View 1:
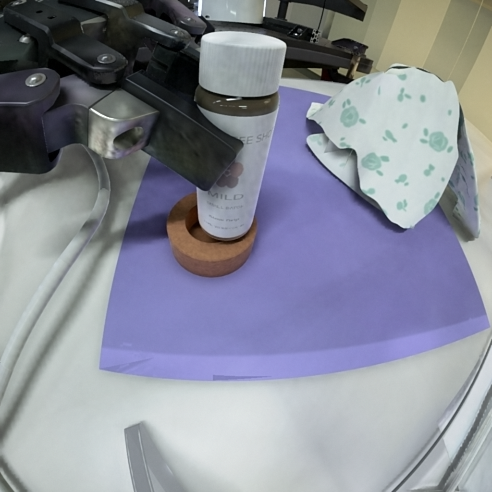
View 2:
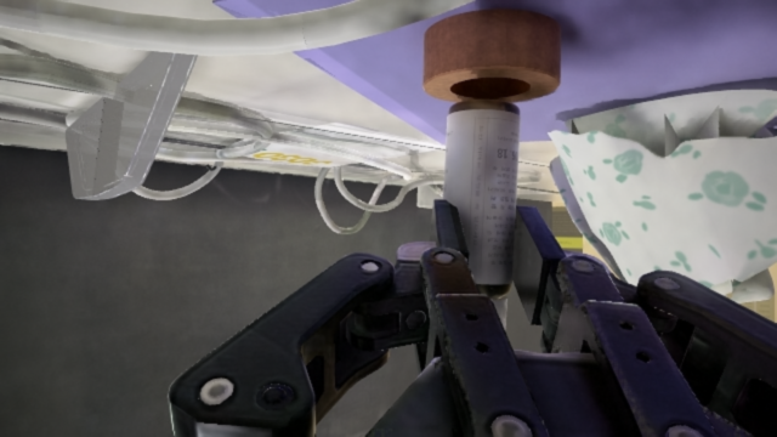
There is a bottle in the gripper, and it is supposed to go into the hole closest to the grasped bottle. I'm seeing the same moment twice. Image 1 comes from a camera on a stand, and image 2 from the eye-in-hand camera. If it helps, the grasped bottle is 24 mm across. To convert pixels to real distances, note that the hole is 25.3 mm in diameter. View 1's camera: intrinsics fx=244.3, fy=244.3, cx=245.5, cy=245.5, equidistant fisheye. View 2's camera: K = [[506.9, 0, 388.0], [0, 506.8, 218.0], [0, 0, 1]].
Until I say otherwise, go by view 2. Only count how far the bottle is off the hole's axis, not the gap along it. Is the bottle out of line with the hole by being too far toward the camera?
No

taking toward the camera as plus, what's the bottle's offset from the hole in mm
-6.5 mm

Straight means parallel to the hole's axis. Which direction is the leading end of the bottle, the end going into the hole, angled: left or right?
right

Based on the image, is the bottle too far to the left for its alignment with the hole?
Yes
